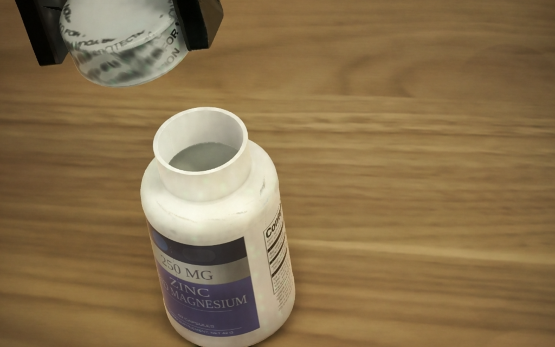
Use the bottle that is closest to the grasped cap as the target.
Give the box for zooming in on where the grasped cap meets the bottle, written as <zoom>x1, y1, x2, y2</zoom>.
<zoom>0, 0, 300, 300</zoom>
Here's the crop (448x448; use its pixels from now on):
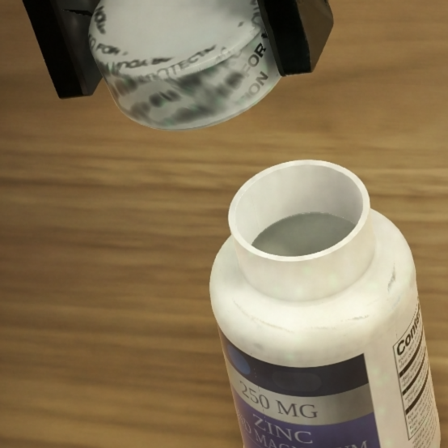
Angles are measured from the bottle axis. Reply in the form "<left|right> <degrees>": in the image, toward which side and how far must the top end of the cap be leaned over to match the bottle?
right 8
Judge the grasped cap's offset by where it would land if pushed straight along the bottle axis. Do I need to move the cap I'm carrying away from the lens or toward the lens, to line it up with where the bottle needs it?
I need to move it away from the lens.
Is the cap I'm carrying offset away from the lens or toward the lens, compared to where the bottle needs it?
It's offset toward the lens.
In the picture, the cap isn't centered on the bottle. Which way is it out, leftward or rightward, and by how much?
Leftward, 13.8 mm
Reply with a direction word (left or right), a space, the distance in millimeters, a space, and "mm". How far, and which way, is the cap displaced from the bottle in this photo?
left 13.8 mm
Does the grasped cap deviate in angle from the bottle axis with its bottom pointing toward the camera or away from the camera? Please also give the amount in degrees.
Toward, 3°
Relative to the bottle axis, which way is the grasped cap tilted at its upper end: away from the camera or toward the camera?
Away
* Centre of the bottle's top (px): [298, 209]
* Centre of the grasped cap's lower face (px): [203, 69]
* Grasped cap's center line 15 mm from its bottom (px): [181, 15]
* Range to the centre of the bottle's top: 64.5 cm
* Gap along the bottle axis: 47.0 mm
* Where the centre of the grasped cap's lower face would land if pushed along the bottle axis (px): [237, 228]
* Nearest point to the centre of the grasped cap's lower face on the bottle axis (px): [268, 49]
